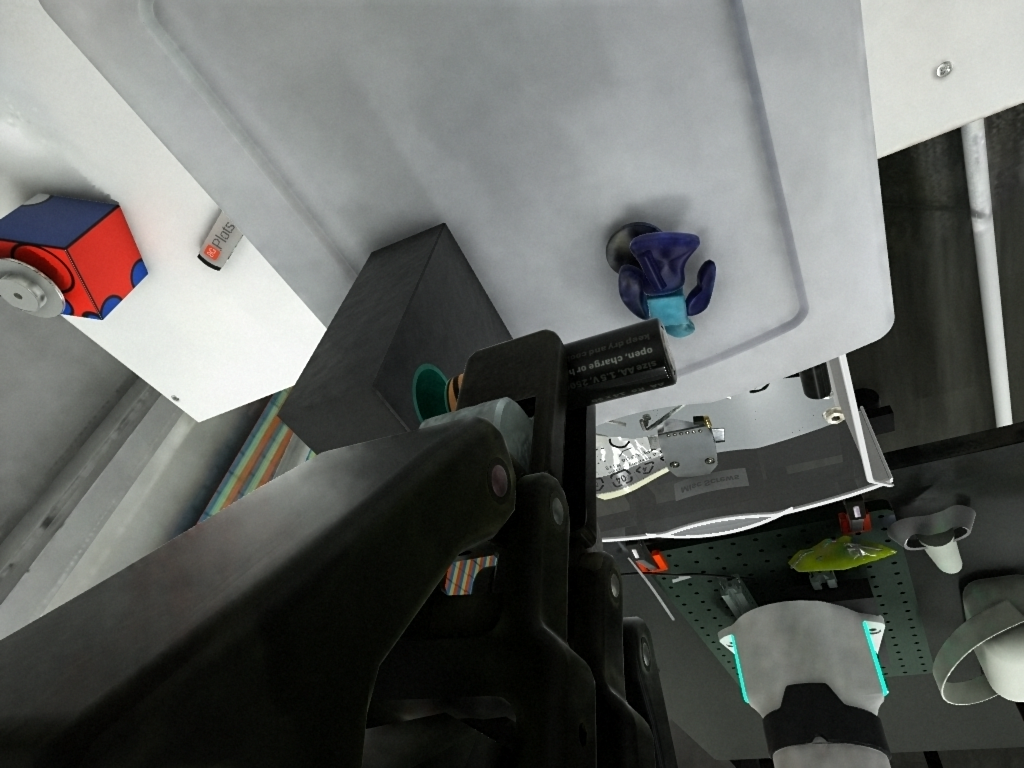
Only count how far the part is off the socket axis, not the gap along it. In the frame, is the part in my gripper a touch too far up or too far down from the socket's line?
down
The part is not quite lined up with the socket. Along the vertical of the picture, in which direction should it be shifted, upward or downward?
Upward
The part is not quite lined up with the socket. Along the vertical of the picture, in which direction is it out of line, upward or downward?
Downward
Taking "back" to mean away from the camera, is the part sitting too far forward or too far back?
too far forward
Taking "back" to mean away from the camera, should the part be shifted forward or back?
back
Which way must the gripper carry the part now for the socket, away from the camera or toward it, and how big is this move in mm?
Away from the camera, 8.3 mm.
